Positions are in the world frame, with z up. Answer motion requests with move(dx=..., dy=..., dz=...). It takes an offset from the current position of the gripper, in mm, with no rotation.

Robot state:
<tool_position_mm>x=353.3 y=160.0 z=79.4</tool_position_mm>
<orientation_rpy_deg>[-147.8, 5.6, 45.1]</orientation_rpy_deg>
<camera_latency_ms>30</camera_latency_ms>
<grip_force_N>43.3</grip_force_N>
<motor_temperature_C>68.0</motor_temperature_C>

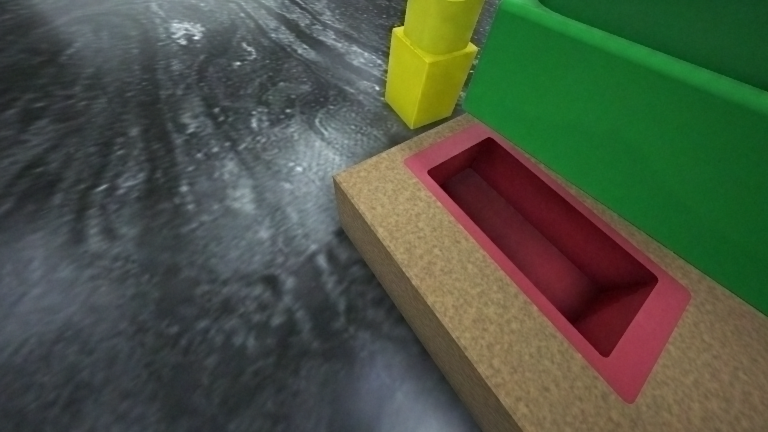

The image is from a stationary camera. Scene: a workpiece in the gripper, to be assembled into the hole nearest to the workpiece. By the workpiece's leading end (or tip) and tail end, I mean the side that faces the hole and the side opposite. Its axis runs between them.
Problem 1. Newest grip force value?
43.3 N
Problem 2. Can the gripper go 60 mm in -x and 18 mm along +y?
move(dx=-60.0, dy=18.0, dz=0.0)
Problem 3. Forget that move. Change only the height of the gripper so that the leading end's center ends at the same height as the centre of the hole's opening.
move(dx=0.0, dy=0.0, dz=-27.9)
